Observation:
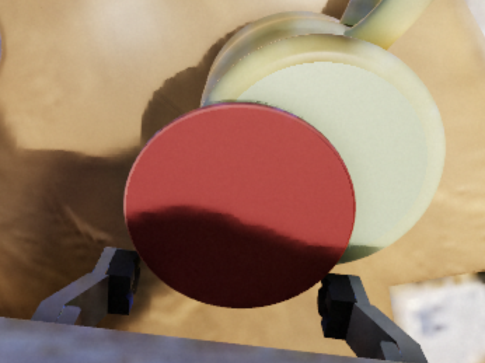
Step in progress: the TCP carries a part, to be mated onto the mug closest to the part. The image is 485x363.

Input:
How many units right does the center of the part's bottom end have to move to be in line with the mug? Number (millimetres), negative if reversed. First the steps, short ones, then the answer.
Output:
Leading end at (238, 209), mug at (317, 165)
Gap along the axis ≈ 3.3 mm
Pushed straight on, it lands at (239, 204)
Its miss has a component of 82.7 px left
Scale that way ≈ 2.55 px/mm
Offset = 82.7 / 2.55 = 32.4 mm
Answer: 32.4
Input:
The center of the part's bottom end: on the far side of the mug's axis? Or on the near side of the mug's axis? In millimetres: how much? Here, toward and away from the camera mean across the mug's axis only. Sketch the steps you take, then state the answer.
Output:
Leading end at (238, 209), mug at (317, 165)
Gap along the axis ≈ 3.3 mm
Pushed straight on, it lands at (239, 204)
Its miss has a component of 31.5 px to the far side
Scale that way ≈ 2.27 px/mm
Offset = 31.5 / 2.27 = 13.9 mm
Answer: far side, 13.9 mm
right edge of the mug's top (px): (443, 153)
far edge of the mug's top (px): (326, 267)
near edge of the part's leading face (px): (223, 102)
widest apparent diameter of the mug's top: 246 px
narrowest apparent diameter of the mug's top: 218 px
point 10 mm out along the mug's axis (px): (322, 178)
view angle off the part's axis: 33°
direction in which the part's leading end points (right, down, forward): [0.03, -0.27, 0.96]
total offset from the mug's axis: 35.3 mm
